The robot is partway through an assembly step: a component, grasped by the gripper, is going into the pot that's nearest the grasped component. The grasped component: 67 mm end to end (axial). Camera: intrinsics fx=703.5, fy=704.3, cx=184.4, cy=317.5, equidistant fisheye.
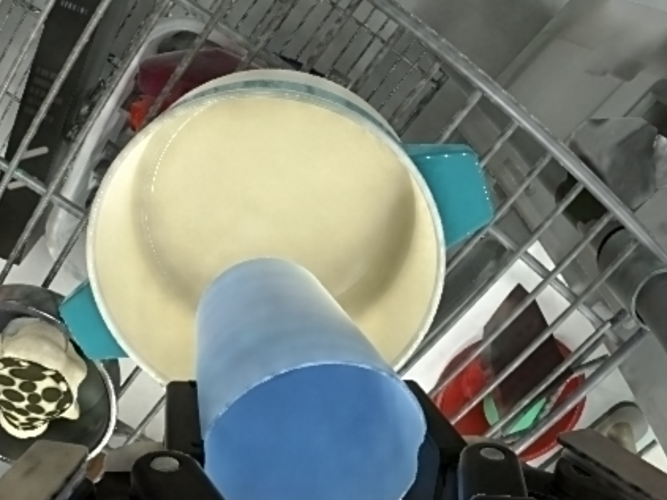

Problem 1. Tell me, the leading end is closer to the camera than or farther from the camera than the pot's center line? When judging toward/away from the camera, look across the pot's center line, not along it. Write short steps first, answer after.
Leading end at (261, 317), pot at (263, 272)
Gap along the axis ≈ 40.6 mm
Pushed straight in, it lands at (270, 256)
Its miss has a component of 17.3 px closer to the camera
Scale that way ≈ 2.67 px/mm
Offset = 17.3 / 2.67 = 6.5 mm
Final answer: closer

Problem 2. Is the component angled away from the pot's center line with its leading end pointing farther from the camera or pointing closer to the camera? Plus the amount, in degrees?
5° farther

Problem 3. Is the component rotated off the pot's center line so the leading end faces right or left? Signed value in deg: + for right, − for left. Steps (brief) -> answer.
Leading end at (261, 317)
50 mm back along its center line: (298, 419)
If it were straight, that would be at (244, 430)
The difference has a component of 51.5 px right
At about 4.47 px/mm, that's 51.5 / 4.47 = 11.5 mm
Its back end leans asin(11.5 / 50) = 13° that way, so its leading end points left
Final answer: -13
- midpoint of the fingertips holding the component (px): (290, 415)
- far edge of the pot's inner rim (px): (241, 410)
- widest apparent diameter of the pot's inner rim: 347 px
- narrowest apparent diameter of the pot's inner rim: 313 px
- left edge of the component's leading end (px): (195, 314)
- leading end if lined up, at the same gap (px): (252, 335)
